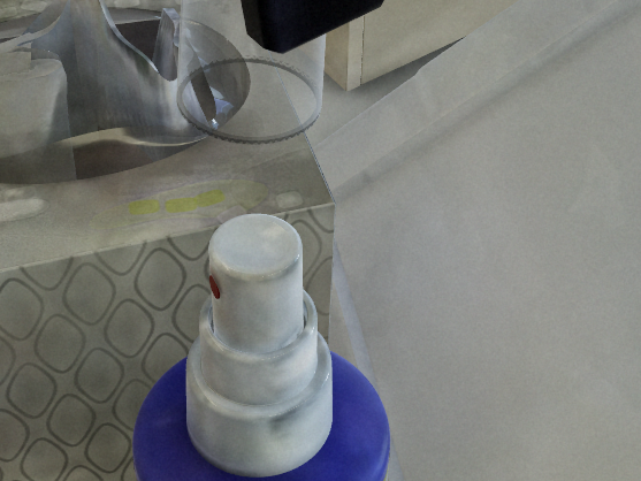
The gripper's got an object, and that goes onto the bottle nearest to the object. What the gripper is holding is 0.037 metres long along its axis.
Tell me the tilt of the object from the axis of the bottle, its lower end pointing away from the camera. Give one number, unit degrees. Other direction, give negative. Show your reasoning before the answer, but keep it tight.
If it were straight, the object would be seen about 50° from end-on
It's seen about 54° from end-on
Its top leans 54 - 50 = 4° away from the camera, so its lower end points toward the camera
So: -4

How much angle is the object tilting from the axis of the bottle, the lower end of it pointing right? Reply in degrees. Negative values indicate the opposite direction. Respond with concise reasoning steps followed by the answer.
Lower end at [249, 100]
10 mm back along its center line: [252, 47]
If it were straight, that would be at [247, 51]
The difference has a component of 4.6 px right
At about 6.49 px/mm, that's 4.6 / 6.49 = 0.7 mm
Its top leans asin(0.7 / 10) = 4° that way, so its lower end points left
So: -4

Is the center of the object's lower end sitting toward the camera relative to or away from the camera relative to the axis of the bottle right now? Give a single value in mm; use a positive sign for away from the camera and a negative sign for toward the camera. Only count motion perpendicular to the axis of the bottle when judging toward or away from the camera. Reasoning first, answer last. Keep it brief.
Lower end at [249, 100], bottle at [255, 243]
Gap along the axis ≈ 29.6 mm
Pushed straight on, it lands at [254, 231]
Its miss has a component of 12.4 px away from the camera
Scale that way ≈ 4.15 px/mm
Offset = 12.4 / 4.15 = 3.0 mm
So: 3.0

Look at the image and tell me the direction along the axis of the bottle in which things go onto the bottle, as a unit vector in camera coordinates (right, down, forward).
[-0.04, 0.70, 0.72]

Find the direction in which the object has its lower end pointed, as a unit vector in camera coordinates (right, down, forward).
[-0.10, 0.75, 0.65]
